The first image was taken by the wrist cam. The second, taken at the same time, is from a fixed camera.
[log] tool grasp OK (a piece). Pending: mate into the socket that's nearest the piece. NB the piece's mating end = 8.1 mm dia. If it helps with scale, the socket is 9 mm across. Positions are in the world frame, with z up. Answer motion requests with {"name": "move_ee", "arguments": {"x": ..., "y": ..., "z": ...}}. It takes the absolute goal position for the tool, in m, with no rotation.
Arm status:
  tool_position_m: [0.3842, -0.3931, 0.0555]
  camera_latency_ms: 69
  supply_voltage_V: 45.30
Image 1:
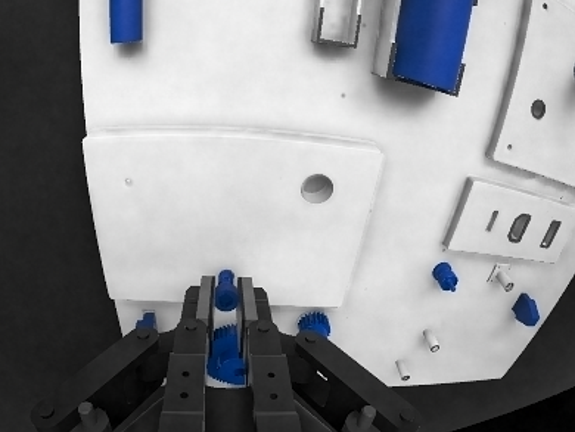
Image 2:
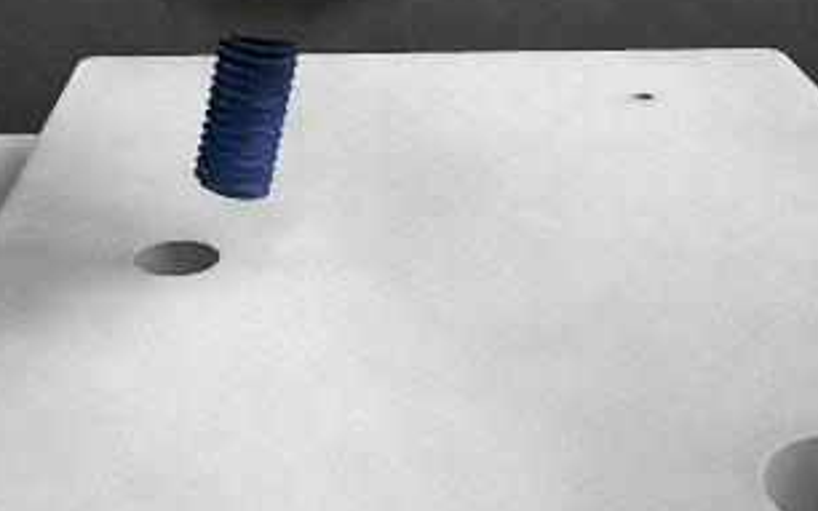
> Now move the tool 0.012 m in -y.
{"name": "move_ee", "arguments": {"x": 0.3842, "y": -0.4051, "z": 0.0555}}
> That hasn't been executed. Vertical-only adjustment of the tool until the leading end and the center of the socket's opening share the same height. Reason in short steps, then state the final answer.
Now at [0.3842, -0.3931, 0.0555]
Move by [0.0000, 0.0000, -0.0082]
x: 0.3842 + 0.0000 = 0.3842
y: -0.3931 + 0.0000 = -0.3931
z: 0.0555 - 0.0082 = 0.0473
So: {"name": "move_ee", "arguments": {"x": 0.3842, "y": -0.3931, "z": 0.0473}}
